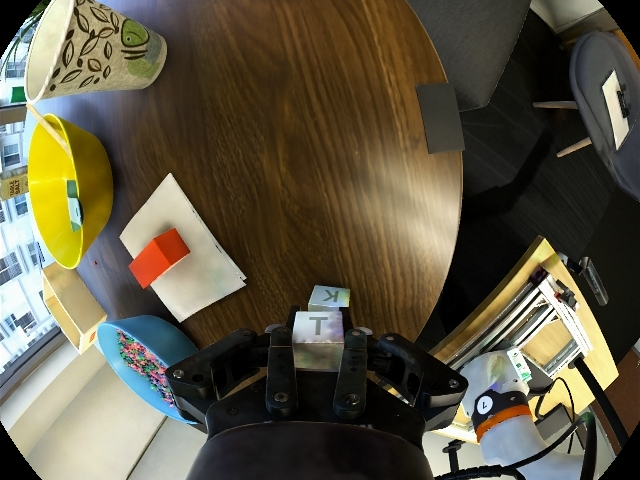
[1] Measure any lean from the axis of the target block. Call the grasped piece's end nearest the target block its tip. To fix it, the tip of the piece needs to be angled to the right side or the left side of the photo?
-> It needs to be angled to the right side.
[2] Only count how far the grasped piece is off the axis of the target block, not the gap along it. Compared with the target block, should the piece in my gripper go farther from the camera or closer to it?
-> It should go farther from the camera.
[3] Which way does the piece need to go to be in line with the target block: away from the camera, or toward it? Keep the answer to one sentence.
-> It needs to go away from the camera.
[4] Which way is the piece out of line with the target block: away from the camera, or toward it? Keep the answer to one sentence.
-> It is out of line toward the camera.
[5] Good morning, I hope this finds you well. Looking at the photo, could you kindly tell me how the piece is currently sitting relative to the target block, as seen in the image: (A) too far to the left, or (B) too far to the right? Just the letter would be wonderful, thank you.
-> A
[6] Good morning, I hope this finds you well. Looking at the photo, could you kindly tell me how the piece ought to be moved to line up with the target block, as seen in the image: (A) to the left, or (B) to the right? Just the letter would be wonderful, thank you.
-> B
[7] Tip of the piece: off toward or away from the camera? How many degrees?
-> Away, 3°
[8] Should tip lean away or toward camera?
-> toward
